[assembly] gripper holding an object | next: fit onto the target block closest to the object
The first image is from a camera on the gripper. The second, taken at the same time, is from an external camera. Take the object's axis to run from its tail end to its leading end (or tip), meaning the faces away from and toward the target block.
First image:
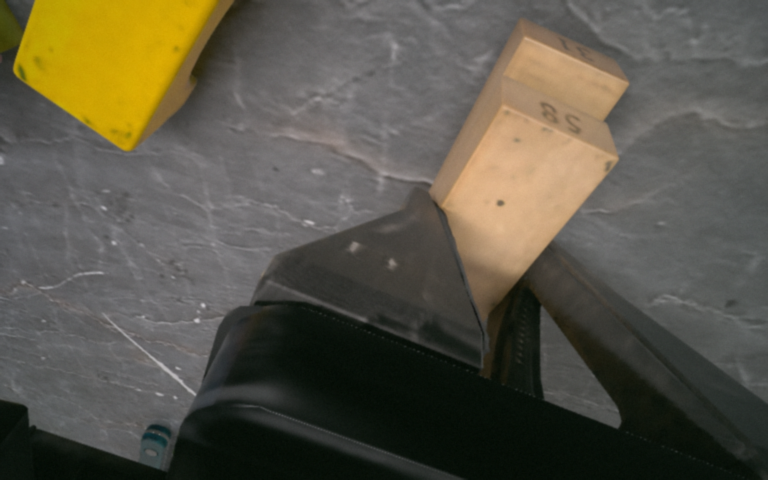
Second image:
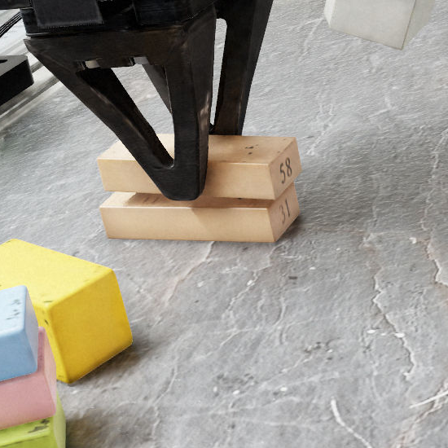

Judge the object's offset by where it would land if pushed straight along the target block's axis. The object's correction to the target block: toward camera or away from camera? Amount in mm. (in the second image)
Away from camera, 6 mm.

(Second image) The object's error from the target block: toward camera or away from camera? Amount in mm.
Toward camera, 6 mm.

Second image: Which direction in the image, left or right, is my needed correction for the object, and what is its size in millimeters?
Left, 4 mm

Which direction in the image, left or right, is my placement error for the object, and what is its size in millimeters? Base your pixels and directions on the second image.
Right, 4 mm

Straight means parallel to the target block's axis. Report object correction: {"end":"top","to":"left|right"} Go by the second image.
{"end":"top","to":"left"}
